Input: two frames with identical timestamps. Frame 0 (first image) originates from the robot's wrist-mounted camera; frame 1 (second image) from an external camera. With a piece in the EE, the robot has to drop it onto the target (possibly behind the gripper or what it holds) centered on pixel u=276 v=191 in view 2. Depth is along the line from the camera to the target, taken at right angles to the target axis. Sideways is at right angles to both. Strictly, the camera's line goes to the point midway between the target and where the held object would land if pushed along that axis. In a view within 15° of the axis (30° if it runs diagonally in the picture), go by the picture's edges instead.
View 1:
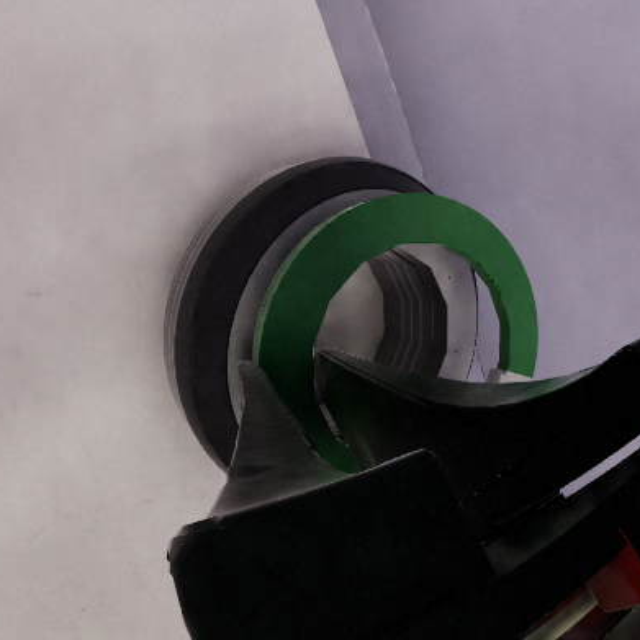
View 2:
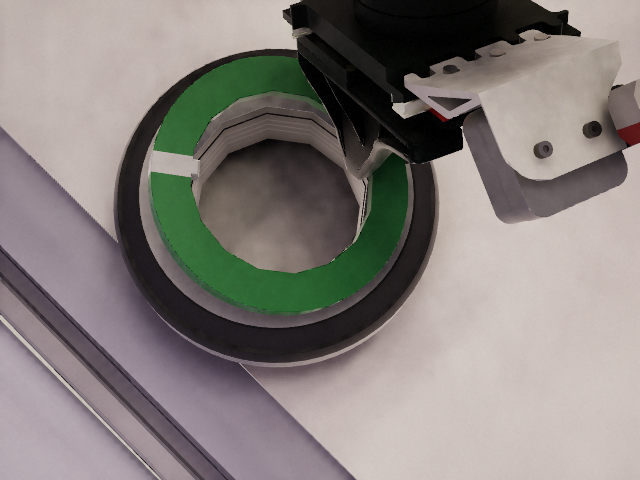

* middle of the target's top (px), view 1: (379, 350)
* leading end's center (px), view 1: (409, 353)
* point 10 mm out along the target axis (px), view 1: (395, 355)
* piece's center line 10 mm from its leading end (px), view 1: (423, 358)
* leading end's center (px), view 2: (278, 186)
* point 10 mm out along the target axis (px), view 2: (276, 186)
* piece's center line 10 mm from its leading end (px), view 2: (283, 181)
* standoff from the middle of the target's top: 18 mm
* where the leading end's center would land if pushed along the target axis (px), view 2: (278, 197)
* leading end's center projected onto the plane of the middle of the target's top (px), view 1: (380, 343)

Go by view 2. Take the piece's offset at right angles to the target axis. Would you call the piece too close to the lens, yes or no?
Yes

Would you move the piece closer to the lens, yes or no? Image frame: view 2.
No

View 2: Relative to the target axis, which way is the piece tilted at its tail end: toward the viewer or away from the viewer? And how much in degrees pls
toward, 1°

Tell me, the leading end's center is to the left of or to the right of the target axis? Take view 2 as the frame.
right

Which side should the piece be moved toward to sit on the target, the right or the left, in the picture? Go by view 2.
left

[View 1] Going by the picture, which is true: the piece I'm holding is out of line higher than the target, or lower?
higher

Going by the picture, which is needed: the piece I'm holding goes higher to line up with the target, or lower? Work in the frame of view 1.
lower

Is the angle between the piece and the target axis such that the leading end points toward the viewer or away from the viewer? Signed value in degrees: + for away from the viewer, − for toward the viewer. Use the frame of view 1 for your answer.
14

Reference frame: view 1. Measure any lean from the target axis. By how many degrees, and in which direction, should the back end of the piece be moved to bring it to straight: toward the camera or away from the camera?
14°, away from the camera
